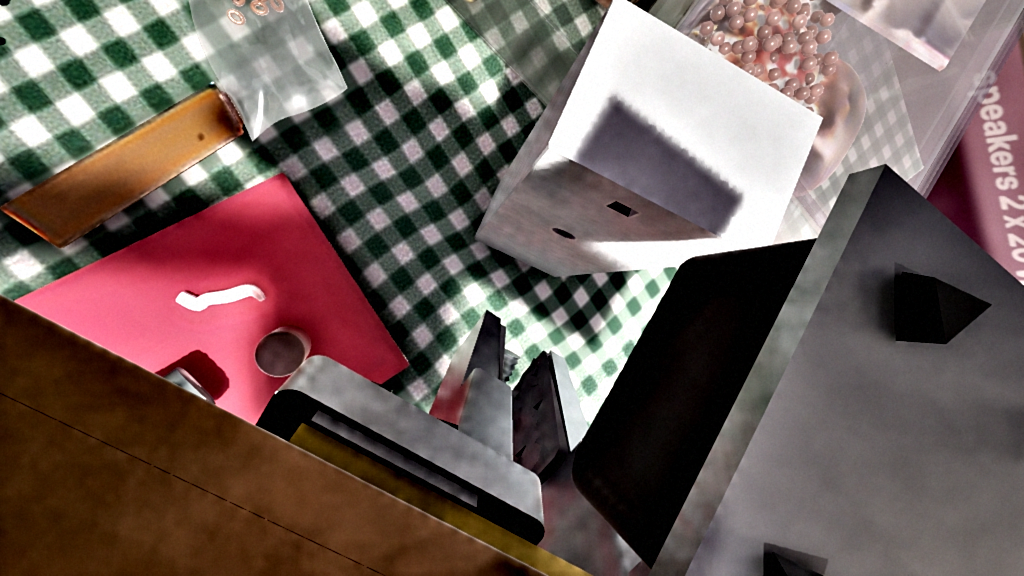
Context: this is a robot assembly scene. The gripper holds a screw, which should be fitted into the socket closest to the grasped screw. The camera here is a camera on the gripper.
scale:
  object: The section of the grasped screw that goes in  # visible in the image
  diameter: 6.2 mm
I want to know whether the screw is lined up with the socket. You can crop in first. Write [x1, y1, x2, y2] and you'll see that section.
[420, 200, 630, 410]
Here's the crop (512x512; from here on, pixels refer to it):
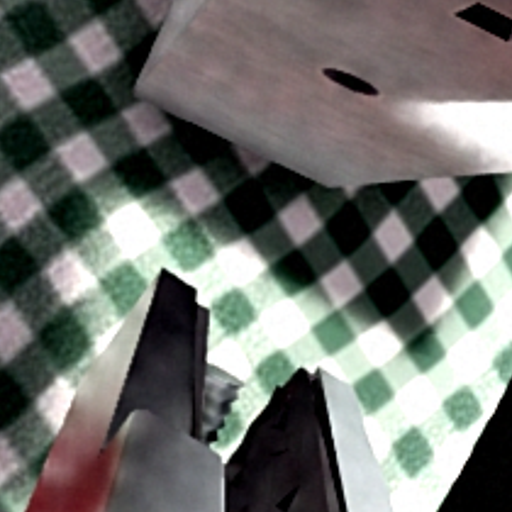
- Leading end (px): (219, 372)
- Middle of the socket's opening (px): (350, 82)
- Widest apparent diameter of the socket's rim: 63 px
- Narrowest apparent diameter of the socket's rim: 14 px
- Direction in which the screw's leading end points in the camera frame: [0.45, -0.89, -0.06]
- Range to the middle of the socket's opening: 11.9 cm
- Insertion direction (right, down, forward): [0.41, -0.91, 0.07]
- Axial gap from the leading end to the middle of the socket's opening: 34.0 mm
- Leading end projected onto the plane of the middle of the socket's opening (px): (349, 76)

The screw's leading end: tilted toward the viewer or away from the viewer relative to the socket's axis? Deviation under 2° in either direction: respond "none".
Toward

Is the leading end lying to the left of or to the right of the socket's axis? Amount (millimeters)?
Left, 0.3 mm

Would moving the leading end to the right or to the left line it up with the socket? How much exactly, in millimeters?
Right, 0.3 mm

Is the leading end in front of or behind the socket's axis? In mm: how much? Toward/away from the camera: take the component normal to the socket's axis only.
In front, 2.4 mm

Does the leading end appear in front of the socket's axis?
Yes
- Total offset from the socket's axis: 2.4 mm
